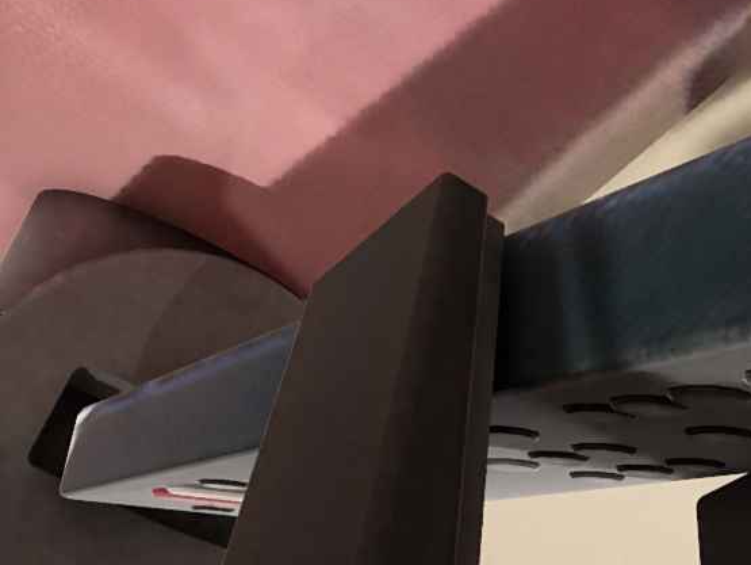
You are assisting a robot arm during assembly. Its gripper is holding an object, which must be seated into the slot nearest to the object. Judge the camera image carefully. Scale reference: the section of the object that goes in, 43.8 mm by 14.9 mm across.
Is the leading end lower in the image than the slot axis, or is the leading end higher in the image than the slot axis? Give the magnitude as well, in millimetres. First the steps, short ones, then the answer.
Leading end at (189, 468), slot at (179, 468)
Gap along the axis ≈ 3.5 mm
Pushed straight in, it lands at (181, 470)
Its miss has a component of 3.0 px toward the bottom of the picture
Scale that way ≈ 5.82 px/mm
Offset = 3.0 / 5.82 = 0.5 mm
Answer: lower, 0.5 mm
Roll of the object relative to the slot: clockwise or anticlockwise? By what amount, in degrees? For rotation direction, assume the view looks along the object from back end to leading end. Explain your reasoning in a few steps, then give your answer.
Across its leading end, its midline runs from (182, 511) to (195, 426)
Matched to the slot, that would run from (172, 508) to (205, 429)
So it's rolled about 16° anticlockwise
Answer: anticlockwise, 16°
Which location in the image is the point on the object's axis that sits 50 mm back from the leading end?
(325, 438)
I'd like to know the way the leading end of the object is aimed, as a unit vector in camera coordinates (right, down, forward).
[-0.60, 0.28, 0.75]
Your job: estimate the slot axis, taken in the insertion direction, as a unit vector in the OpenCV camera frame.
[-0.59, 0.32, 0.74]
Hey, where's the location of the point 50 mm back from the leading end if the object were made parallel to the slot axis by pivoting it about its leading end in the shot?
(322, 423)
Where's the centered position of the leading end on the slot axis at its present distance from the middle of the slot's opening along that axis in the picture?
(187, 465)
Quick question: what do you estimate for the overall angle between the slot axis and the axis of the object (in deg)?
2°
